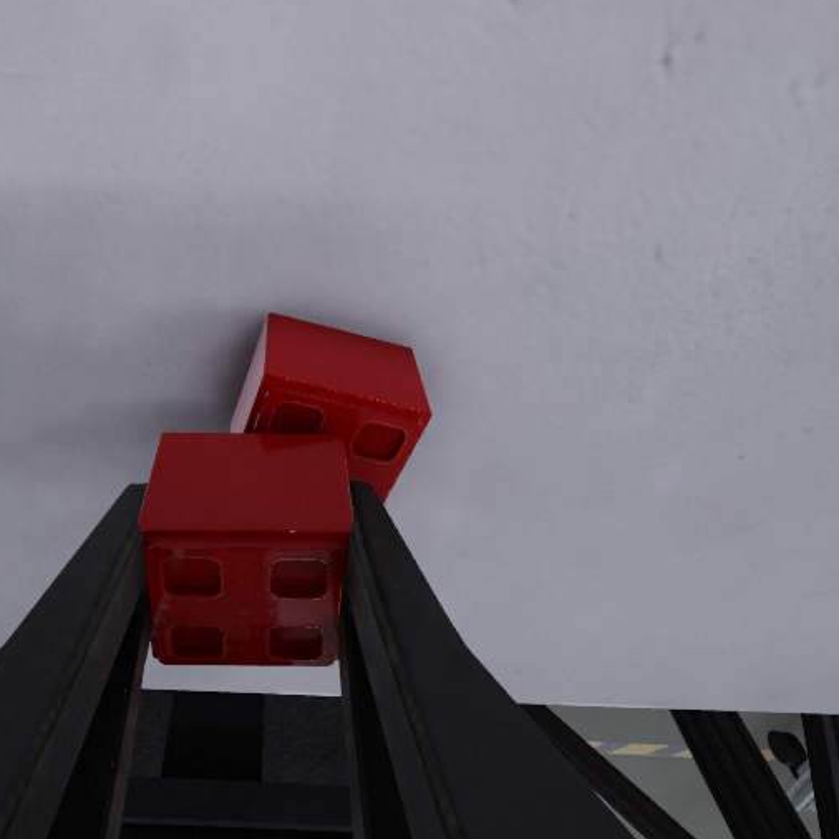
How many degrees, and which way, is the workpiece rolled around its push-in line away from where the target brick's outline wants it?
15° counterclockwise.
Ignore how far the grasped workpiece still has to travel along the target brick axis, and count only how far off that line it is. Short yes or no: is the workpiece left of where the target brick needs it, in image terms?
Yes
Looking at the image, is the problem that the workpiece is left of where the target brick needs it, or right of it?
It's left of it.
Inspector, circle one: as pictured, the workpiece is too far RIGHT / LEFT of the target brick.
Left
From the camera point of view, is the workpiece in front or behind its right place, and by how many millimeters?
Behind, 5.4 mm
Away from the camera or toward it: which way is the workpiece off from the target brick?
away
